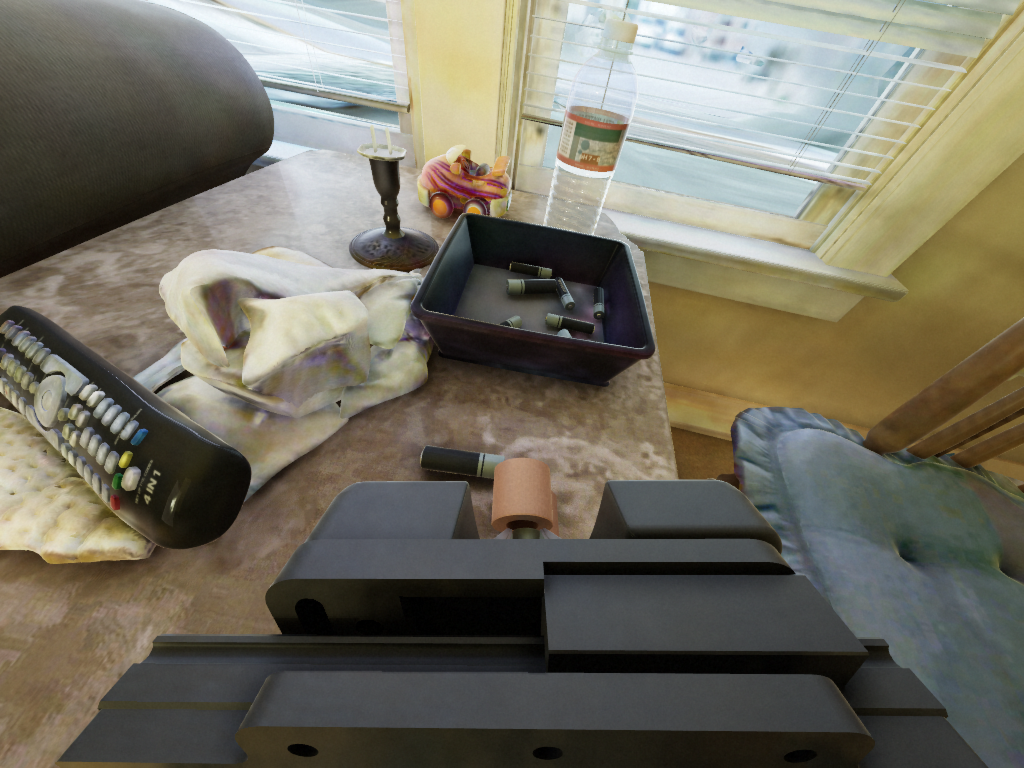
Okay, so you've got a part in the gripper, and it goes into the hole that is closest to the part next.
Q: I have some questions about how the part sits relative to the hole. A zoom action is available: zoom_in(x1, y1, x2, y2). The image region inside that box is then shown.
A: zoom_in(480, 480, 580, 580)
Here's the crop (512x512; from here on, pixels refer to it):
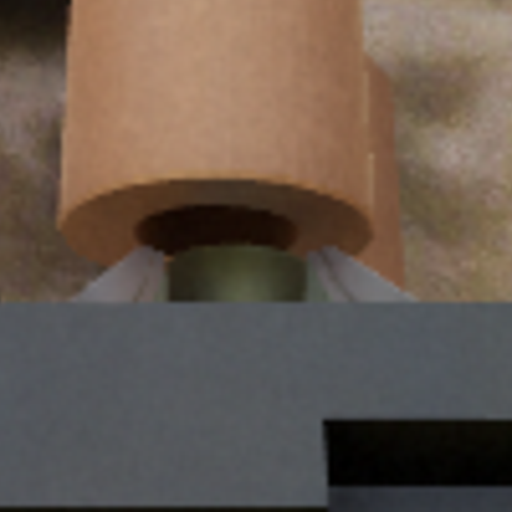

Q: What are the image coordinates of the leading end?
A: (236, 254)

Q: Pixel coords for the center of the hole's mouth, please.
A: (216, 234)

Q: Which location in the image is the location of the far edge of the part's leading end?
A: (236, 277)

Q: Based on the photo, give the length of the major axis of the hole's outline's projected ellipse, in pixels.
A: 166 px

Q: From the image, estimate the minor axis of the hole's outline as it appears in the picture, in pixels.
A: 56 px

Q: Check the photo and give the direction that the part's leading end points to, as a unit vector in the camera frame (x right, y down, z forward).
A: [0.02, -0.76, 0.65]

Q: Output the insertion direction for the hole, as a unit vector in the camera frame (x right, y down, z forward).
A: [0.02, -0.75, 0.66]

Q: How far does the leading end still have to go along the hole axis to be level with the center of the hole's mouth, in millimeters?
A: 1.2 mm

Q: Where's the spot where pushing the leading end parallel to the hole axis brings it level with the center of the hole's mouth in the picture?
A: (236, 241)

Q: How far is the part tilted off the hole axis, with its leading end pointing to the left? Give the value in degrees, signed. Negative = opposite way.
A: 0
